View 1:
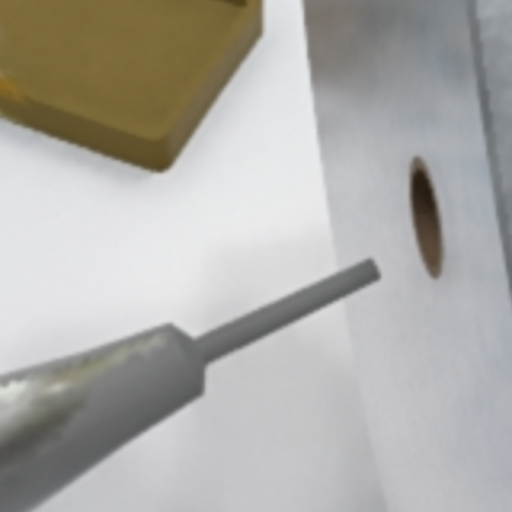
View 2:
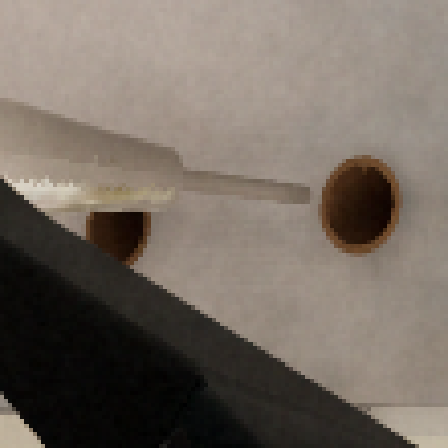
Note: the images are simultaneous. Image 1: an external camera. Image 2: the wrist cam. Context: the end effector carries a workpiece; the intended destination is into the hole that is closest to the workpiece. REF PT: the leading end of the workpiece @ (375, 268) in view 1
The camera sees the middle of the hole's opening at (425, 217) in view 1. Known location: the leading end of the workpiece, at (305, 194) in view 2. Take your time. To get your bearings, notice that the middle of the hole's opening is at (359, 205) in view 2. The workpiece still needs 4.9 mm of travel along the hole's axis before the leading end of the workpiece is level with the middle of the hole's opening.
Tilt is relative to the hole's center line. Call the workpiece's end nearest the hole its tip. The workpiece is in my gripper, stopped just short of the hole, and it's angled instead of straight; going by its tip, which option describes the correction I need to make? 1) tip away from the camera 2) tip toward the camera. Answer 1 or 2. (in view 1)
2
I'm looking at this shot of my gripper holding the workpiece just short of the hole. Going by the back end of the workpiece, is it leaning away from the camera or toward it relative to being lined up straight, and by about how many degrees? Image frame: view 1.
Toward the camera, 2°
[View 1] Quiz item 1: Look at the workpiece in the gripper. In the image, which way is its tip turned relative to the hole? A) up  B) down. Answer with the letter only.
A
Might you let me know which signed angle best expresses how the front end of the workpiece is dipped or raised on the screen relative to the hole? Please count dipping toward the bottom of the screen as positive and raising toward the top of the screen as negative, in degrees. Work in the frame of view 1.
-15°
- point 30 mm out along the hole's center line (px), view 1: (76, 270)
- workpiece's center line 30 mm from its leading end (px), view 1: (57, 420)
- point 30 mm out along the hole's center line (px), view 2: (176, 157)
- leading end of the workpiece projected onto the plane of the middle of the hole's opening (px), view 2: (332, 201)
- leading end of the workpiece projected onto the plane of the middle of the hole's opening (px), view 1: (430, 259)
